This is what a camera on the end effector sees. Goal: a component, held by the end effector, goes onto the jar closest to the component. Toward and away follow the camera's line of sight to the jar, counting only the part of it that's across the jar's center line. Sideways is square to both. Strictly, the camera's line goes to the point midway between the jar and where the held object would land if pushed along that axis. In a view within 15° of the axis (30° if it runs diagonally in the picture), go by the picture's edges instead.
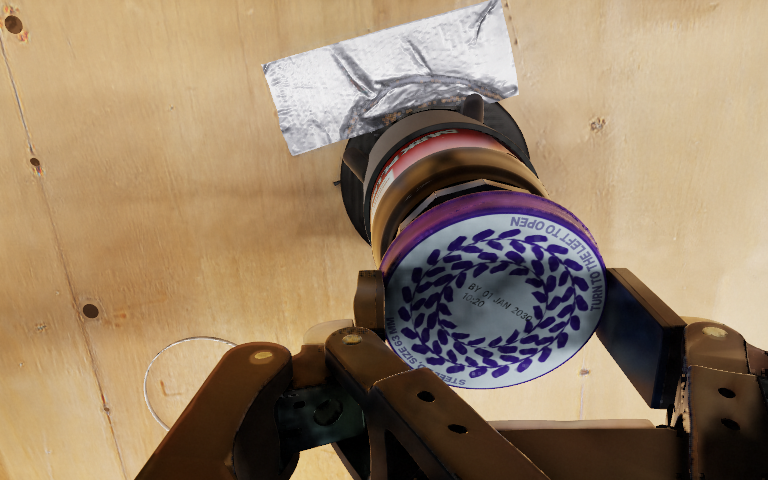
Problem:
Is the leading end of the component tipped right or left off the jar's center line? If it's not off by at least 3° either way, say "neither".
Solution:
right
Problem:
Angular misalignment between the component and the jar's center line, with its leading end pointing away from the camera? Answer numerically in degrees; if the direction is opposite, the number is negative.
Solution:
-12
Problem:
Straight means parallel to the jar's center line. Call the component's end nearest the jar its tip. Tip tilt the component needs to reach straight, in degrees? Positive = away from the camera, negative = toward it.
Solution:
+12°
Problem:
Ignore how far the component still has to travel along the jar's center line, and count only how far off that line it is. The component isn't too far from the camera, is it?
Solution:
No, it isn't.
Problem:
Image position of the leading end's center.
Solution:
x=487, y=289
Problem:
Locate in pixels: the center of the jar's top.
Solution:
x=481, y=275
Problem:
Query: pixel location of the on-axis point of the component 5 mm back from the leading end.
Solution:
x=490, y=300
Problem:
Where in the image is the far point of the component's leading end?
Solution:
x=522, y=363
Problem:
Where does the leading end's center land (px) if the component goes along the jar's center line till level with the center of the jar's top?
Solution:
x=477, y=269
